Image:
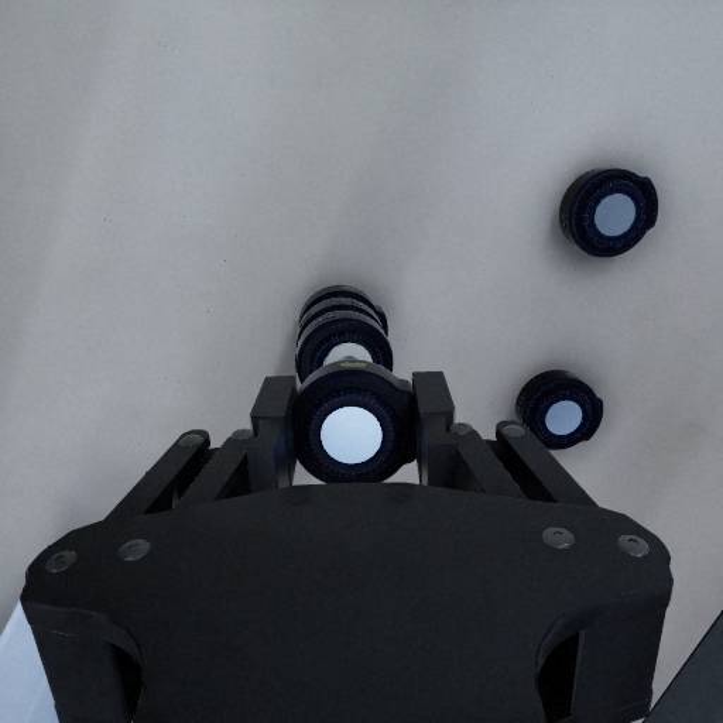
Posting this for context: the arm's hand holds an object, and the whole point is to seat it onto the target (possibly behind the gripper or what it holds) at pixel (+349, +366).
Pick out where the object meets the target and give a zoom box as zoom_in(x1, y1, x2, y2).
zoom_in(240, 300, 470, 530)
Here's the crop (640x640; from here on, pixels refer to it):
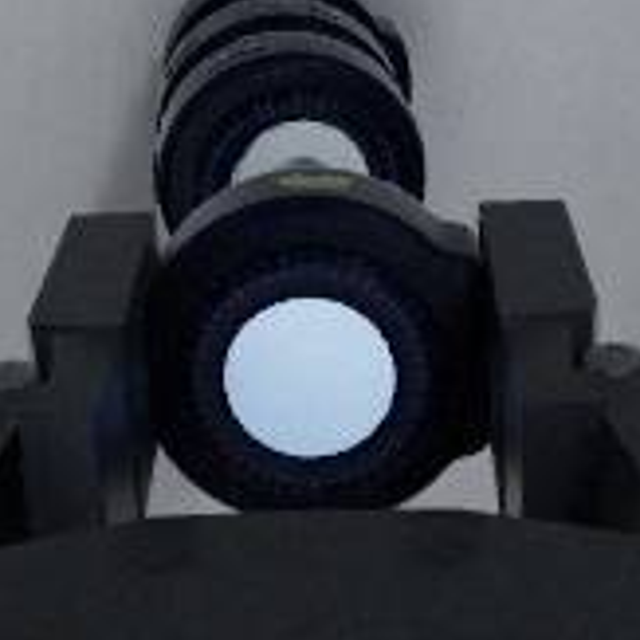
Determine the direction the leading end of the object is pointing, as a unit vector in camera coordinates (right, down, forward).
[0.01, -0.27, 0.96]
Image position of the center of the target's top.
[303, 187]
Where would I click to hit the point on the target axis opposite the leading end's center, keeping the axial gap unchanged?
[333, 326]
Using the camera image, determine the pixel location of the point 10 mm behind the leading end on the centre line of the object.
[321, 367]
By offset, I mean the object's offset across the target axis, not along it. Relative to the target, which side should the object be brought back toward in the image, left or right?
Right
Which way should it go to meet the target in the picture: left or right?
Right
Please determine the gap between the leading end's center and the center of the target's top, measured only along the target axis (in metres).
0.0353 m
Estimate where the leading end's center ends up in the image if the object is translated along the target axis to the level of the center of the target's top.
[295, 186]
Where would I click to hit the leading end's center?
[324, 324]
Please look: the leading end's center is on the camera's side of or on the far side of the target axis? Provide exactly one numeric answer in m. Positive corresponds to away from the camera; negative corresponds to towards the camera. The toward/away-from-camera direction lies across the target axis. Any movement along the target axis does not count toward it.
-0.0003
